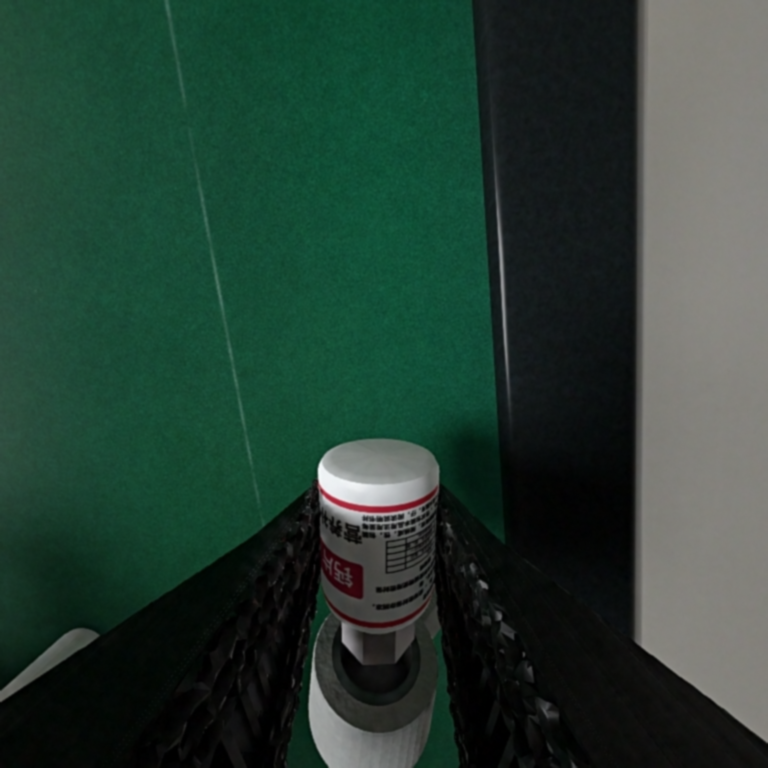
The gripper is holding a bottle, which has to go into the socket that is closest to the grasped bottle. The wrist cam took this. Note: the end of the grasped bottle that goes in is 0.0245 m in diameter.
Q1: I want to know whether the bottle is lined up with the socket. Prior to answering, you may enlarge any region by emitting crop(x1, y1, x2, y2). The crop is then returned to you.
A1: crop(210, 338, 640, 768)
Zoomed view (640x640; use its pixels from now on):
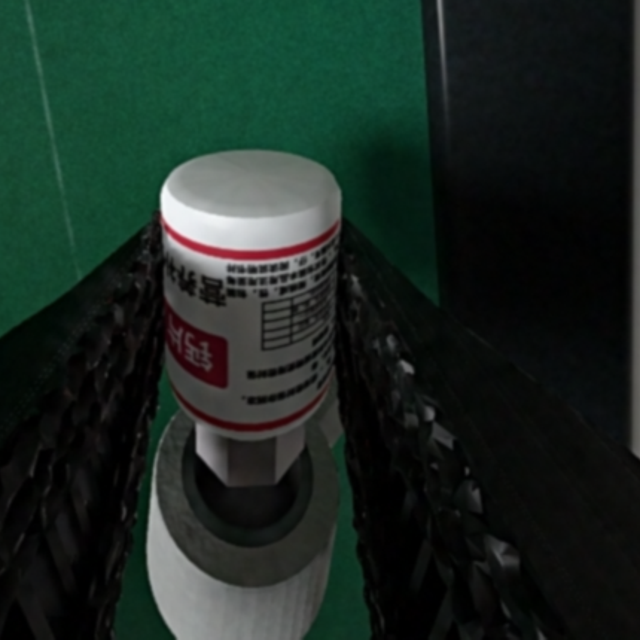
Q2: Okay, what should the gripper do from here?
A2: Swing the bottle's back end 6.0° right, pivoting on its leading end. Shift the bottle 4.6 mm away from the camera. Then guide it straight in.
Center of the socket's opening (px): (247, 461)
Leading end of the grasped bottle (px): (250, 427)
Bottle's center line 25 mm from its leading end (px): (250, 325)
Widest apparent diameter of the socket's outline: 121 px
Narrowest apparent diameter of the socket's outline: 106 px
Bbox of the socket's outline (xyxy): [193, 409, 301, 530]
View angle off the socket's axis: 38.5°
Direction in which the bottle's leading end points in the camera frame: [-0.01, 0.99, 0.13]
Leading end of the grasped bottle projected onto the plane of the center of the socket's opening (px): (243, 482)
